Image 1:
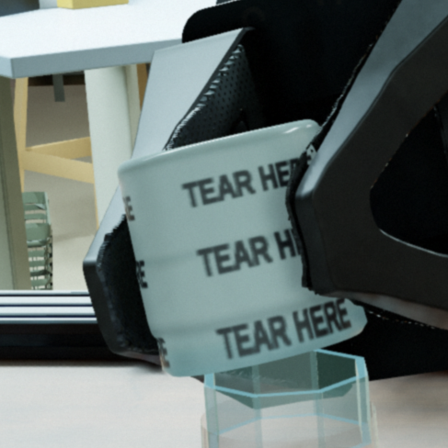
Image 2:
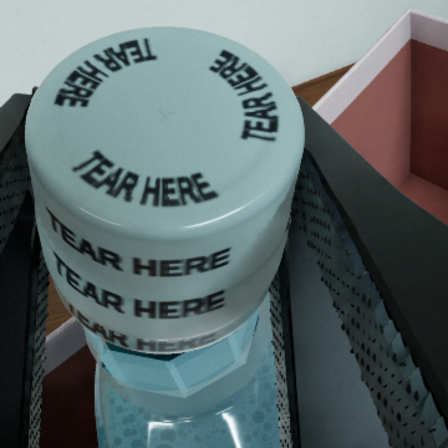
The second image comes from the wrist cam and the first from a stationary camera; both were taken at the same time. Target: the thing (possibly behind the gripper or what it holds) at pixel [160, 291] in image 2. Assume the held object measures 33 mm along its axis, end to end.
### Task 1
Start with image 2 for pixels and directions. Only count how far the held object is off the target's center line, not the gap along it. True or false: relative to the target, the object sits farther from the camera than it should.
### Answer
True
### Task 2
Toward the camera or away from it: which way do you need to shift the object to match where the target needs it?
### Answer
Toward
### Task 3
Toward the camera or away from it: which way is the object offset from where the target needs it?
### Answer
Away
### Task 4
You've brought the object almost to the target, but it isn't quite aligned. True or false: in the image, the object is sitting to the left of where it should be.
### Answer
False
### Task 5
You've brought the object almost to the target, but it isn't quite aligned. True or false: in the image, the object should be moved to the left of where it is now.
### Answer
True
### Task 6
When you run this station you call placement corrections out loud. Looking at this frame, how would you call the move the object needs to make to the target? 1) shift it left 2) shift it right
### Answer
1
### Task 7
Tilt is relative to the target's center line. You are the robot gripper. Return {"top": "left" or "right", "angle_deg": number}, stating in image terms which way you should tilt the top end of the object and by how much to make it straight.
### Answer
{"top": "left", "angle_deg": 11}
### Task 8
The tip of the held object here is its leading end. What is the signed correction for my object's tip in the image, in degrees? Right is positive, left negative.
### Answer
11°
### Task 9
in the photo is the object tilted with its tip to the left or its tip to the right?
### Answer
left
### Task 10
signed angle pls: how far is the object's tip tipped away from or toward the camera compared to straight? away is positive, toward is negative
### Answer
+8°
